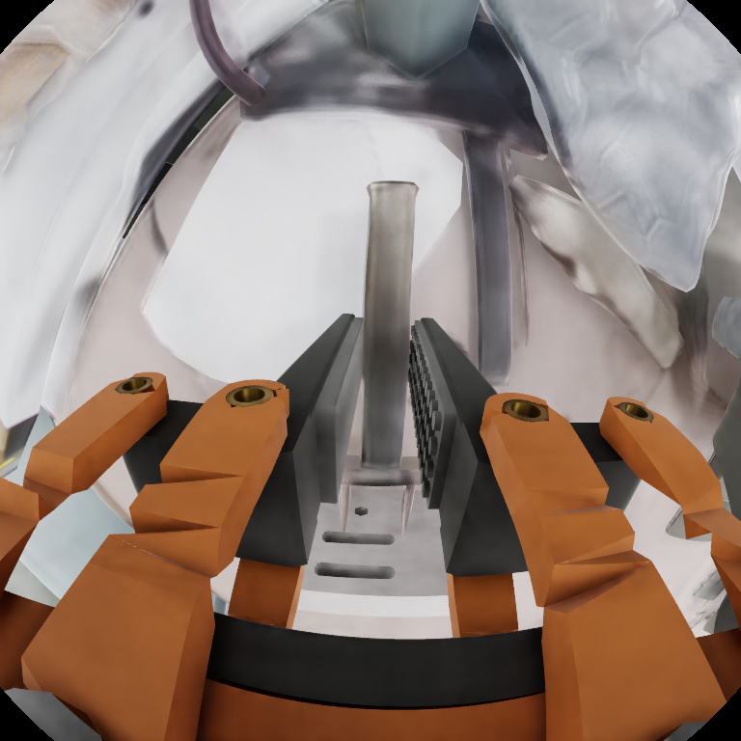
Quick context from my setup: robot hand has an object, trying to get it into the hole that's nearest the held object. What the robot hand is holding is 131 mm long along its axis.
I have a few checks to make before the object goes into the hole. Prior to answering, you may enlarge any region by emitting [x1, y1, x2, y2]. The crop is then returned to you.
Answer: [250, 260, 570, 580]
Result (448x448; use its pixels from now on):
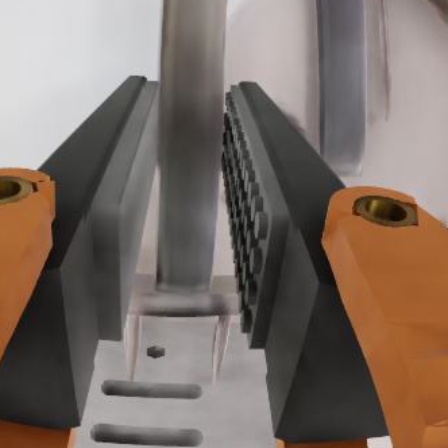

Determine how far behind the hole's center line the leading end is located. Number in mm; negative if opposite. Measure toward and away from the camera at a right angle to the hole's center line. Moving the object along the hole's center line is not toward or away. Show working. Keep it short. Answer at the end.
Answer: Leading end at [172, 382], hole at [151, 390]
Gap along the axis ≈ 4.0 mm
Pushed straight in, it lands at [172, 392]
Its miss has a component of 1.5 px toward the viewer
Scale that way ≈ 2.27 px/mm
Offset = 1.5 / 2.27 = 0.7 mm
=> -0.7

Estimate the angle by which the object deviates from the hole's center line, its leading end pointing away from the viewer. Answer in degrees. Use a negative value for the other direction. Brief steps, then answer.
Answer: If it were straight, the object would be seen about 47° from end-on
It's seen about 50° from end-on
Its tail end leans 50 - 47 = 3° away from the viewer, so its leading end points toward the viewer
=> -3

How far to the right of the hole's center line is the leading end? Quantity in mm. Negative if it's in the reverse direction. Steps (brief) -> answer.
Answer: Leading end at [172, 382], hole at [151, 390]
Gap along the axis ≈ 4.0 mm
Pushed straight in, it lands at [172, 392]
Its miss has a component of 20.7 px to the right
Scale that way ≈ 3.37 px/mm
Offset = 20.7 / 3.37 = 6.1 mm
=> +6.1

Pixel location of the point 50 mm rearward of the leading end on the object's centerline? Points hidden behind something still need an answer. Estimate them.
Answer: [180, 225]

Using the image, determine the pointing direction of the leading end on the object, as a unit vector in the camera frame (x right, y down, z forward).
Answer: [-0.04, 0.98, 0.20]

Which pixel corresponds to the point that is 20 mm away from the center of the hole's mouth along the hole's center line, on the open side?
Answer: [151, 339]

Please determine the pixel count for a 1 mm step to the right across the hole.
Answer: 3.4
